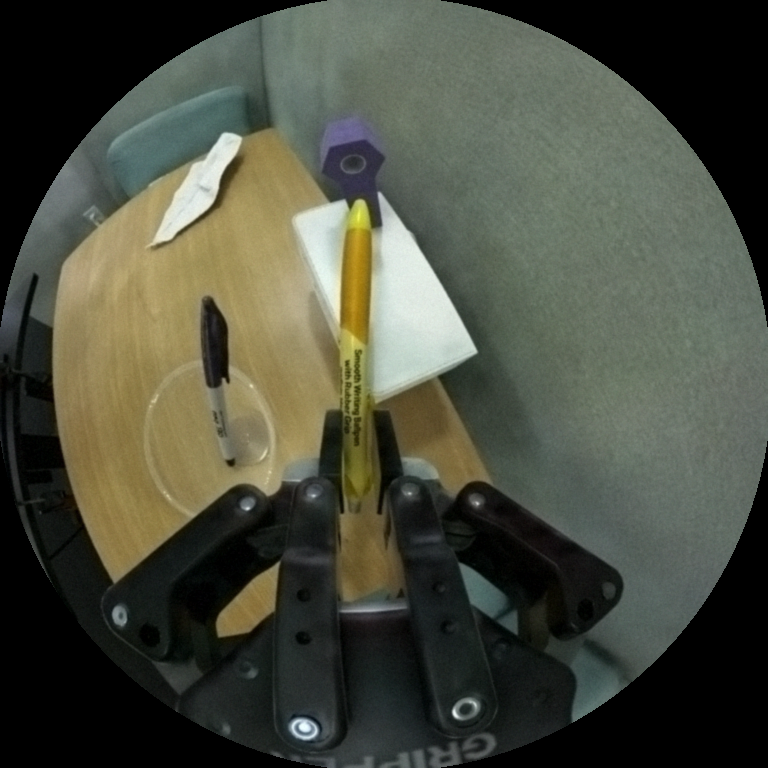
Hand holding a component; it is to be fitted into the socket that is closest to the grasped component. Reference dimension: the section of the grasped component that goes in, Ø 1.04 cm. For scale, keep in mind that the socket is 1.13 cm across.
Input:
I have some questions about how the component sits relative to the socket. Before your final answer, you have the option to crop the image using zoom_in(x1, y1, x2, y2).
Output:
zoom_in(270, 110, 450, 290)
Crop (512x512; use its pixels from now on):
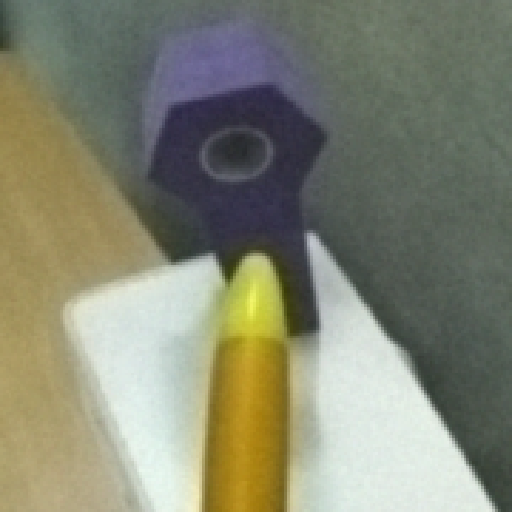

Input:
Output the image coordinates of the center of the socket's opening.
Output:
(236,154)

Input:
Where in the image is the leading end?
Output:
(256,260)

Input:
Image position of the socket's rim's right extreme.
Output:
(269,149)

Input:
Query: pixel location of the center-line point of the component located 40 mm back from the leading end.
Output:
(246,505)

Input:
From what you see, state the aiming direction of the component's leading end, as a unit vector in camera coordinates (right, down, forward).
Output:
[0.02, -0.99, -0.14]

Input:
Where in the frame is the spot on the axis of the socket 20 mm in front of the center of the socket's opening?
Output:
(248,217)

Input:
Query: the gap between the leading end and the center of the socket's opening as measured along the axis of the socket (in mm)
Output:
31.6 mm

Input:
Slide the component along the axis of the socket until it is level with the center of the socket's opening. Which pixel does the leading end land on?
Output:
(237,152)

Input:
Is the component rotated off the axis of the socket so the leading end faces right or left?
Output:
right

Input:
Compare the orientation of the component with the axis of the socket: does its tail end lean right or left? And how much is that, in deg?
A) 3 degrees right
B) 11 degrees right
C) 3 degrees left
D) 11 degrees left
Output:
D

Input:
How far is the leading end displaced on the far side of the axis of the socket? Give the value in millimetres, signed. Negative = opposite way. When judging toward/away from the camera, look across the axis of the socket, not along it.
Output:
-0.4

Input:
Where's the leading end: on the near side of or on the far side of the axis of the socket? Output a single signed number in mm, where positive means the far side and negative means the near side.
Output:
-0.4

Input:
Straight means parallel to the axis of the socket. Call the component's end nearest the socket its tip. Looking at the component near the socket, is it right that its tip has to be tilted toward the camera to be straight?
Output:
No

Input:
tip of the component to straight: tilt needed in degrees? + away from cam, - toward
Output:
+16°

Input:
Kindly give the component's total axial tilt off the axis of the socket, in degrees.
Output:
20 degrees
